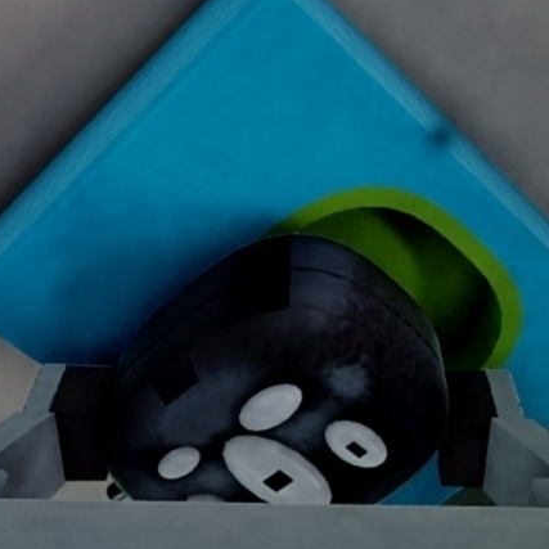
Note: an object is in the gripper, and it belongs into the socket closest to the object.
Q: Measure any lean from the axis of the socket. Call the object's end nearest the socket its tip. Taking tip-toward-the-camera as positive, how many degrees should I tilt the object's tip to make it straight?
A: -2 degrees

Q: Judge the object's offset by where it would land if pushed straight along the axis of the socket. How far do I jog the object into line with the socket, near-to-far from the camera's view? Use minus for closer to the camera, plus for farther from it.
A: +1.9 mm

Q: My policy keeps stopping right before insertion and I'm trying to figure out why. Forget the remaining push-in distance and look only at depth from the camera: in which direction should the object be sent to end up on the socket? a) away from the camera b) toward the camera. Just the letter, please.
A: a

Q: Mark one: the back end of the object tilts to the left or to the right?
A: left

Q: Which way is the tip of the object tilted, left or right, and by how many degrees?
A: Right, 4 degrees

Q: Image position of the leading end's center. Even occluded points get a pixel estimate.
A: x=275, y=361

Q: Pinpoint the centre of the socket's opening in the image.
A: x=339, y=348

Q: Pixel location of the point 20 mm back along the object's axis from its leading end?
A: x=272, y=429

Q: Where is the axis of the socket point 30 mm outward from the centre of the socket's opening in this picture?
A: x=354, y=445

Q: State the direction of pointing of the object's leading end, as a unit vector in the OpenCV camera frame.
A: [0.02, -0.52, 0.85]

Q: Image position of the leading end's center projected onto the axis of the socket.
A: x=341, y=361

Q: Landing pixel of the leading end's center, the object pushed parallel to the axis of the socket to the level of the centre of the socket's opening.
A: x=274, y=348
